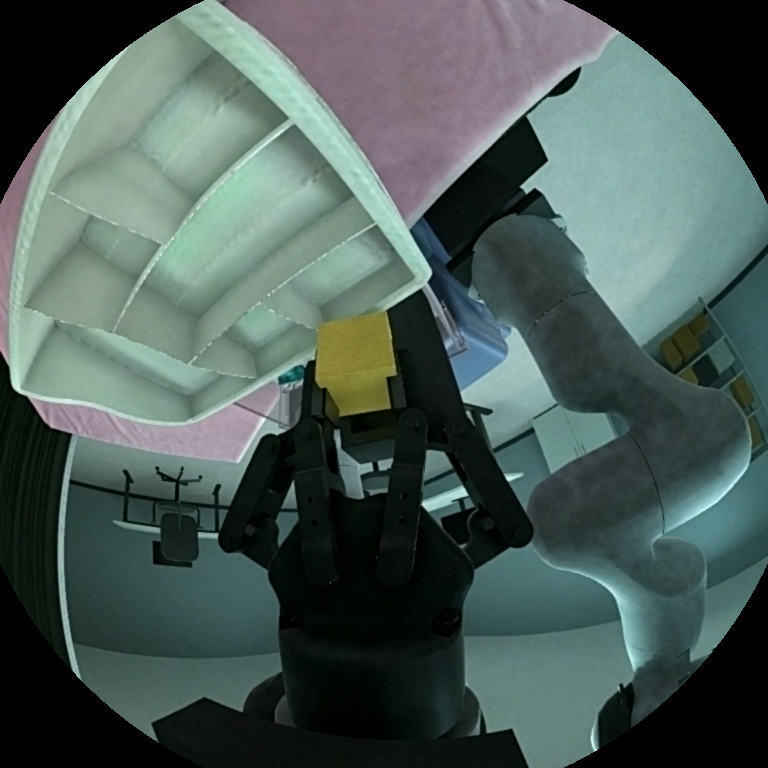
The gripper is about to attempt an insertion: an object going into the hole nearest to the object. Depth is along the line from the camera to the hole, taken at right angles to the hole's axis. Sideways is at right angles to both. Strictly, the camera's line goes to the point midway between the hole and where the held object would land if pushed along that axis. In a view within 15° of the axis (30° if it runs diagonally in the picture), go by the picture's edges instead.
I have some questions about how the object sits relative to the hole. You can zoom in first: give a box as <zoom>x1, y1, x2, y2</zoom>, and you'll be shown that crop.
<zoom>310, 310, 470, 470</zoom>
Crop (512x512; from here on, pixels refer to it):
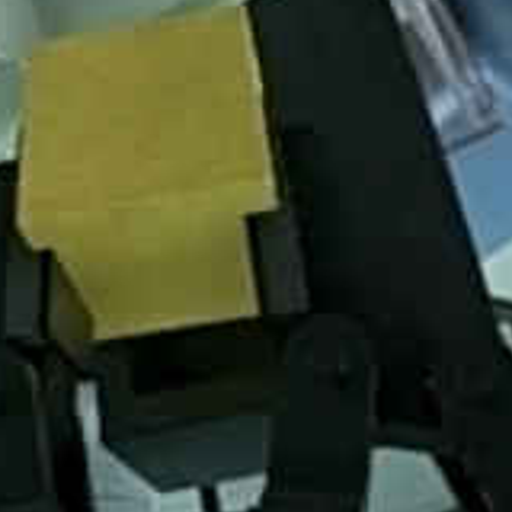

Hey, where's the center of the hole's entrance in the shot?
x=215, y=288

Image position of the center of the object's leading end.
x=184, y=237

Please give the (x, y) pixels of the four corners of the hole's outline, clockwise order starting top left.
x=116, y=230, x=291, y=186, x=327, y=353, x=133, y=397

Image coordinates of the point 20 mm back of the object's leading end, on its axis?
x=159, y=168

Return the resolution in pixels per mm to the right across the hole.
5.2

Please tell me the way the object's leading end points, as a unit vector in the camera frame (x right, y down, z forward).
[0.15, 0.54, 0.83]

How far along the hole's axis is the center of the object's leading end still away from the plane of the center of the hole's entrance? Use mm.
20.0 mm

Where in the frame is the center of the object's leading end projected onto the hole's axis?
x=187, y=238

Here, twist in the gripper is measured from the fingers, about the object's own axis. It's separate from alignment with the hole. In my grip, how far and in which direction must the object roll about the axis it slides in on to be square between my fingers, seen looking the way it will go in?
3.6° clockwise

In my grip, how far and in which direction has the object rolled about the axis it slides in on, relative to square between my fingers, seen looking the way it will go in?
3.6° counterclockwise

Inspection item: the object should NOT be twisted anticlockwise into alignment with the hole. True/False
False

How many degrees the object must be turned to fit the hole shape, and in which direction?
2.2° counterclockwise

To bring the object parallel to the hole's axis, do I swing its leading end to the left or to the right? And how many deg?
right, 4.8 degrees

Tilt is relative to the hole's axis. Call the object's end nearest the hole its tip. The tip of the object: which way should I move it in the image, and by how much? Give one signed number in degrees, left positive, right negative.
-4.8°
